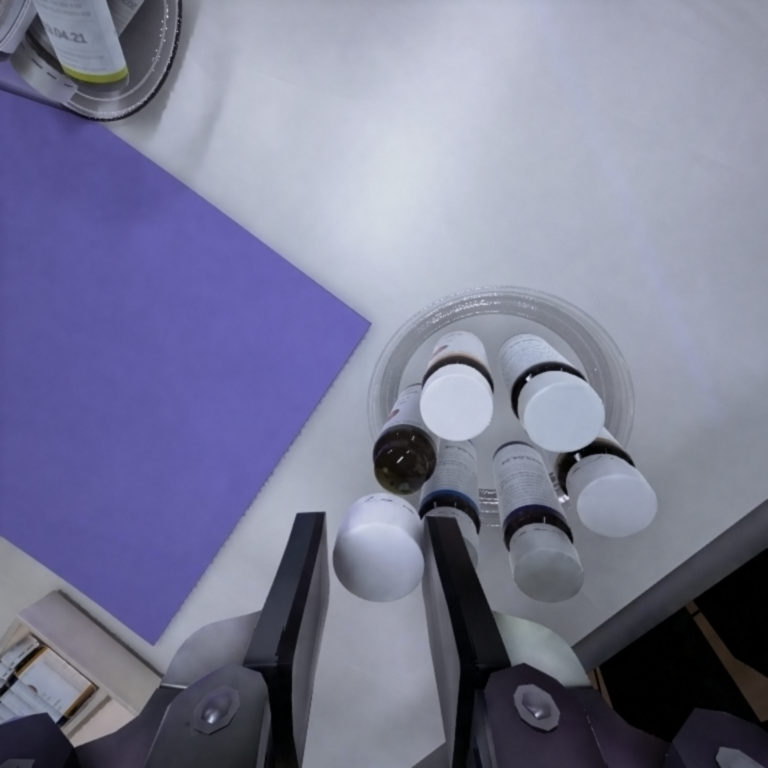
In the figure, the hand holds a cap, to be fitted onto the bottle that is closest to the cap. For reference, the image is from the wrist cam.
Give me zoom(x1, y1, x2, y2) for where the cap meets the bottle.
zoom(290, 400, 480, 590)
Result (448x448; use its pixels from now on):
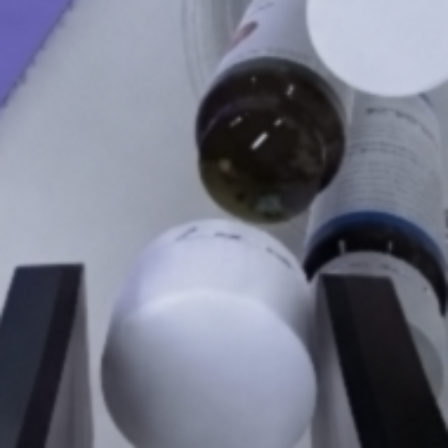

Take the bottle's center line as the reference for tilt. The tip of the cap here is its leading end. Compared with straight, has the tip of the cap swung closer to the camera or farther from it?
farther

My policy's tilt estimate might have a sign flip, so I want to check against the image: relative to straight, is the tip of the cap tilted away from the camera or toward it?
The tip is tilted away from the camera.

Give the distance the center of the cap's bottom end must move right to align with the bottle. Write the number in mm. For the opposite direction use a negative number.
-0.1

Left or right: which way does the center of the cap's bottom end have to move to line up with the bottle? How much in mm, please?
Left, 0.1 mm

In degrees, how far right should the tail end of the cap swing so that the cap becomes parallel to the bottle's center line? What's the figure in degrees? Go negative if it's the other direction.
-7

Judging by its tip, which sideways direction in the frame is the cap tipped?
Left

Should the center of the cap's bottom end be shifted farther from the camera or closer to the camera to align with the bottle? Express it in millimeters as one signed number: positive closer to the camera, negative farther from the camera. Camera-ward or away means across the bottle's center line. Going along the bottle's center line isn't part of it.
-1.9

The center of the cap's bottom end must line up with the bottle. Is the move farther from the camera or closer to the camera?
Farther

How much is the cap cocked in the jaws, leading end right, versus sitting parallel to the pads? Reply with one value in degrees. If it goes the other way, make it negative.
5
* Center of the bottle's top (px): x=258, y=170
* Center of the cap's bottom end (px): x=218, y=301
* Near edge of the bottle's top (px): x=275, y=116
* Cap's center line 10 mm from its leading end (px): x=211, y=364
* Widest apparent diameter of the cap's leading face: 185 px
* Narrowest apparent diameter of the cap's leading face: 160 px
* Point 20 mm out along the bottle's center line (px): x=232, y=252
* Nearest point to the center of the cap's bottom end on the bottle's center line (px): x=213, y=314
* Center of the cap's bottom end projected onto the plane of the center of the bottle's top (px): x=263, y=159
